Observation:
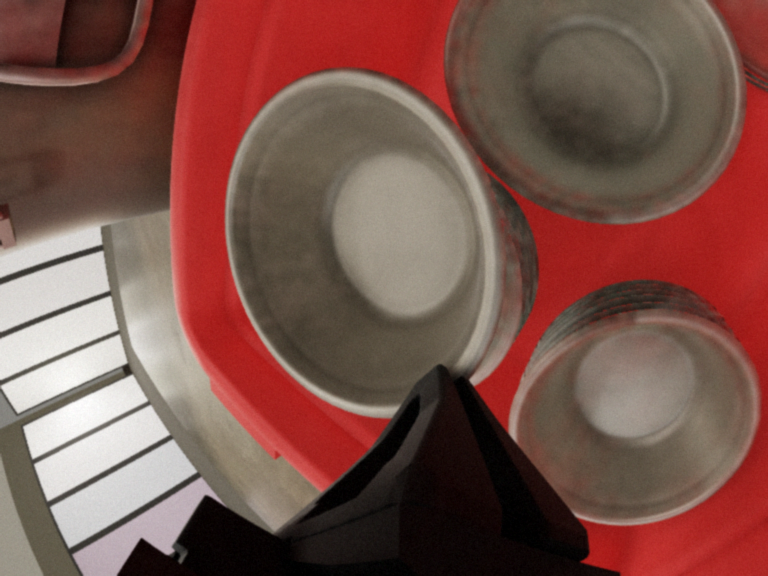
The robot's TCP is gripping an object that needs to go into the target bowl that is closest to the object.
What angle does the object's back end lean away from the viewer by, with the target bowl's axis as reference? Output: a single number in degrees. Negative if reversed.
0

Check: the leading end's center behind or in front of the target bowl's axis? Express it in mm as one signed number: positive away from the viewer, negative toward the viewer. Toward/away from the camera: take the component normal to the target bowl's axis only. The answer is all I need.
-17.9

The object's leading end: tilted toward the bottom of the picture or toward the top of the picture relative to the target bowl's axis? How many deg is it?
Down, 1 deg

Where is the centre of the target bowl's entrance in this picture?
(390, 285)

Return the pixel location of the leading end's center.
(393, 234)

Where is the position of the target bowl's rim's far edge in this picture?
(318, 311)

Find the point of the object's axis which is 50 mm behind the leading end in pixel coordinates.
(327, 254)

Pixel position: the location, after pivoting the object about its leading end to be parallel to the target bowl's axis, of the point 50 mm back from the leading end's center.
(326, 256)

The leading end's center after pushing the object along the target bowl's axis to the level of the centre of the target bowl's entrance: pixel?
(397, 233)
